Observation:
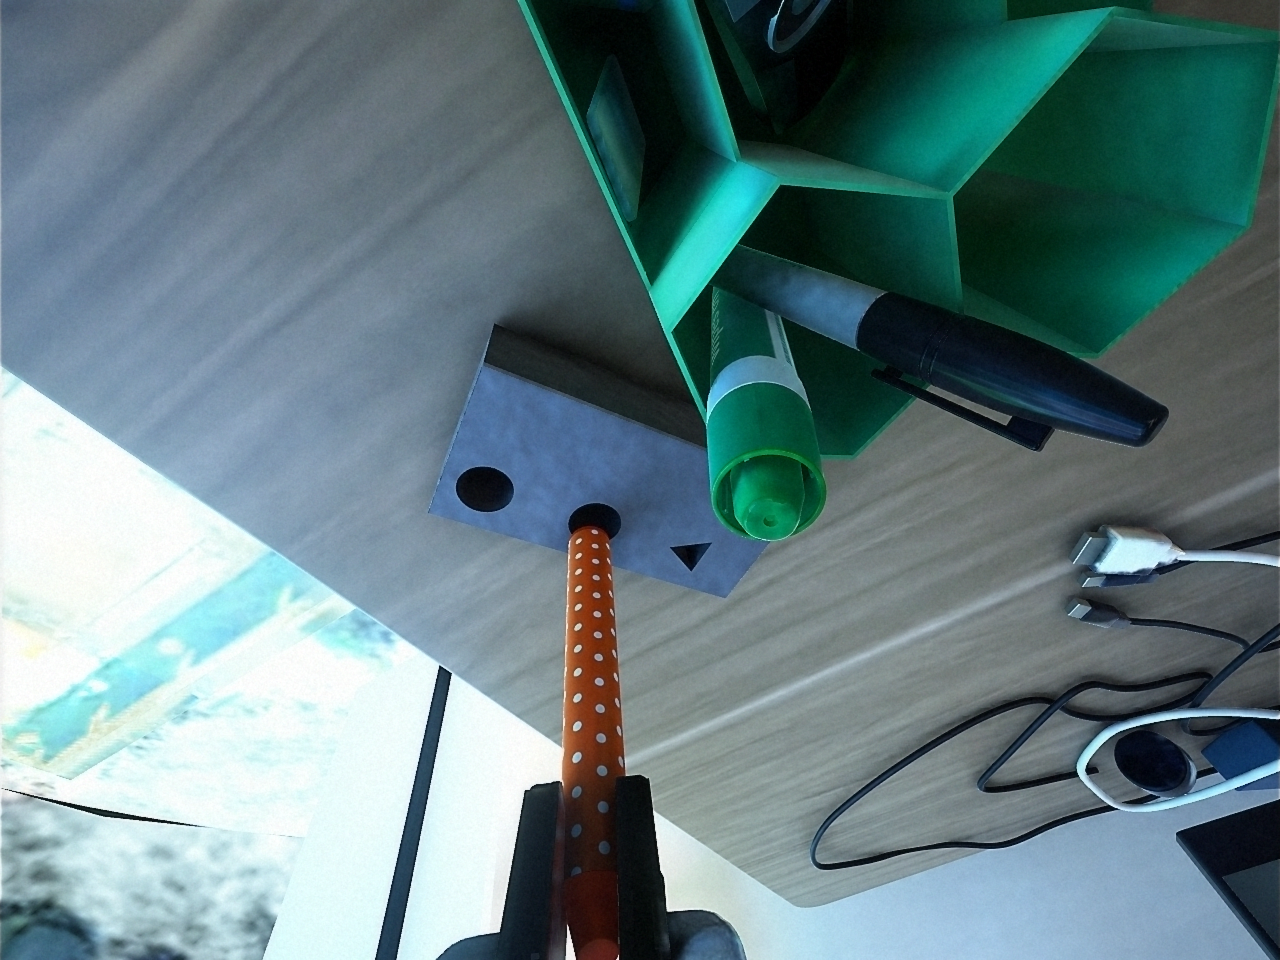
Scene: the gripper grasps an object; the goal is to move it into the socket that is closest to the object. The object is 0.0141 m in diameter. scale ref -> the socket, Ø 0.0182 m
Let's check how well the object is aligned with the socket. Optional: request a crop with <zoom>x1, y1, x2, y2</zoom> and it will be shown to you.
<zoom>460, 480, 690, 710</zoom>
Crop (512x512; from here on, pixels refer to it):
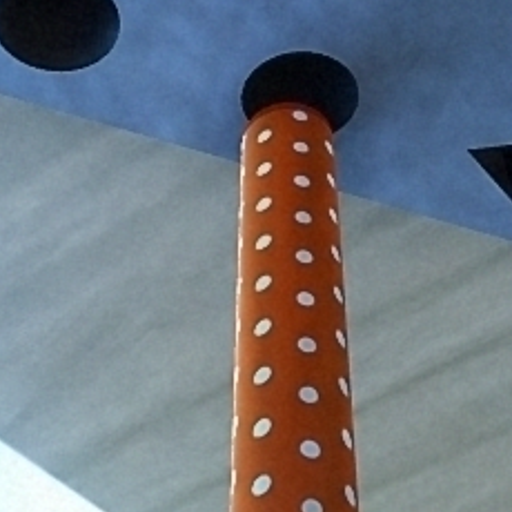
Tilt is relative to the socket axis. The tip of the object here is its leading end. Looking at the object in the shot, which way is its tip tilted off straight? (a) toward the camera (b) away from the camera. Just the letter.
b
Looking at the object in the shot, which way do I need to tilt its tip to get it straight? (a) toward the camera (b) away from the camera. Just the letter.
a
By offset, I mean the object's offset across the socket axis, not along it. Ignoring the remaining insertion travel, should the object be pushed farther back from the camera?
No.
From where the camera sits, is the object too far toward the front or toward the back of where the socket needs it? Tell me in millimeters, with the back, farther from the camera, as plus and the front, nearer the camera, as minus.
+4.9 mm
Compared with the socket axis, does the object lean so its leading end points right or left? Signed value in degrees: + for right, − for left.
1
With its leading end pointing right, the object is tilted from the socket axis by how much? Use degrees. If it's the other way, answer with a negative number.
1
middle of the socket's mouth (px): [300, 98]
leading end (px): [288, 136]
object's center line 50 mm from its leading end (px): [292, 388]
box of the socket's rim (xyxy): [241, 51, 358, 142]
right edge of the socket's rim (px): [359, 94]
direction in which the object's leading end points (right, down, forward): [-0.08, -0.53, 0.85]
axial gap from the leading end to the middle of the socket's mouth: 3.2 mm
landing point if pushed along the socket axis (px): [287, 123]
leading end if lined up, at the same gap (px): [301, 111]
